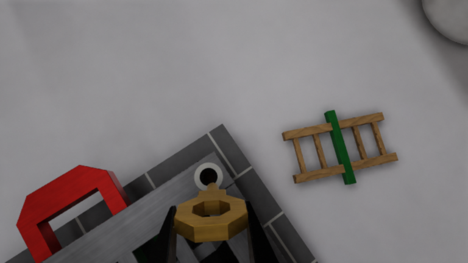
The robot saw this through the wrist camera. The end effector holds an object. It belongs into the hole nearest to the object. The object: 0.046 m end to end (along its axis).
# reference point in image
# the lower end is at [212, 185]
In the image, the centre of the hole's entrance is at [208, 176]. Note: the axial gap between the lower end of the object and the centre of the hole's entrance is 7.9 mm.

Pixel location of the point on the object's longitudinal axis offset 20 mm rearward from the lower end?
[212, 202]
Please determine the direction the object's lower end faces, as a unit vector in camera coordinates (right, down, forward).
[-0.07, -0.14, 0.99]
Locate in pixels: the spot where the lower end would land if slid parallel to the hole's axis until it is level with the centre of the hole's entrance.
[212, 186]
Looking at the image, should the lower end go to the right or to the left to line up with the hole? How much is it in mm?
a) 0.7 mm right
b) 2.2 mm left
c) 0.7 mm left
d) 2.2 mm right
b
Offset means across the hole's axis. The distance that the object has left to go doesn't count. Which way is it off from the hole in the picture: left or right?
Right
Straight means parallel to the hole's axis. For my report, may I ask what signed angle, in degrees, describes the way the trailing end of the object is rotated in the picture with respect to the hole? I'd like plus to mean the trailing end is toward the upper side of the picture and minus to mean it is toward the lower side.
-20°
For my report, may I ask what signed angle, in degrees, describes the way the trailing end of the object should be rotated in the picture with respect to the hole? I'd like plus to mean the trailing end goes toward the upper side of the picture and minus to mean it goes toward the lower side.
+20°
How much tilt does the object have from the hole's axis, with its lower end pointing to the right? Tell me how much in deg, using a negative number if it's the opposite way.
1
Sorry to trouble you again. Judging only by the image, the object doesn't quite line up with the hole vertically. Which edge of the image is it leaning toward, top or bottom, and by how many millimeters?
Bottom, 4.8 mm
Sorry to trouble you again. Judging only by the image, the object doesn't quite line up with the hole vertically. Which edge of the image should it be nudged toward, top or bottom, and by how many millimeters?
Top, 4.8 mm
